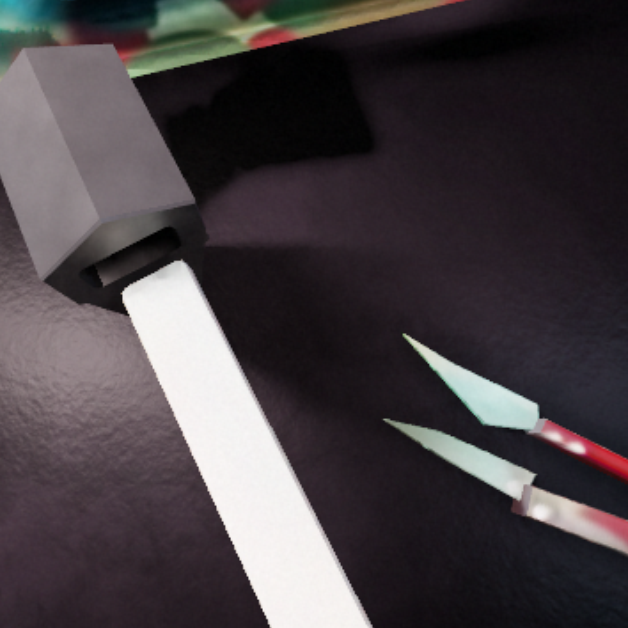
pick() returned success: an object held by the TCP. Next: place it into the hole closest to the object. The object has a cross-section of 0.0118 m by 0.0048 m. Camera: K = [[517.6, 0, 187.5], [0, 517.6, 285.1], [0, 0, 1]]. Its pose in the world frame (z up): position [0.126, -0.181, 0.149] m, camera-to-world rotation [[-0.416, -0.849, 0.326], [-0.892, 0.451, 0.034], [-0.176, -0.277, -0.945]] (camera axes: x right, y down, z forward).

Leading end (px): (153, 276)
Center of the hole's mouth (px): (132, 258)
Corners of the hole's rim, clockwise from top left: (74, 273), (172, 223), (184, 245), (96, 290)
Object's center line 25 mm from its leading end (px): (222, 420)
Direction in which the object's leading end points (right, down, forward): [-0.43, -0.86, 0.28]
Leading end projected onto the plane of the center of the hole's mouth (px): (145, 259)
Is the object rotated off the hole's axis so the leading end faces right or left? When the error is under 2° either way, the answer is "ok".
ok
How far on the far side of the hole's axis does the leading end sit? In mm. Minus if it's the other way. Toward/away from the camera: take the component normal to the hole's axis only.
+2.5
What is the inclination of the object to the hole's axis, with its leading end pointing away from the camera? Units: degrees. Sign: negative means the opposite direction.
-2.9
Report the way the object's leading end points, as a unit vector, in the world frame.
[1.00, 0.00, 0.05]
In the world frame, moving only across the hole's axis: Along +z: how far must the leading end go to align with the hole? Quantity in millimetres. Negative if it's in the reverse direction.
+2.7
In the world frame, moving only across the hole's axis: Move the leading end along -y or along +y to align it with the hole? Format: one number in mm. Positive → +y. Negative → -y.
+1.6
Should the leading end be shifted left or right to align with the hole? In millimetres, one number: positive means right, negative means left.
-1.9
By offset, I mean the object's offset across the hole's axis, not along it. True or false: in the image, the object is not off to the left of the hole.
True
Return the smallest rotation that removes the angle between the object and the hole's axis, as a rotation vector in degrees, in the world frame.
[0, 3, 0]
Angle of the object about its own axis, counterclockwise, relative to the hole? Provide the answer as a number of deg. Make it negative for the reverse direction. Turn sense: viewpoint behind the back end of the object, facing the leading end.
+3.0
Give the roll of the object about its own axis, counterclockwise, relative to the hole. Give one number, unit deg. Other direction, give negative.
+3.0
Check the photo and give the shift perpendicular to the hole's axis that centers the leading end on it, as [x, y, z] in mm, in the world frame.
[0.0, 1.6, 2.7]
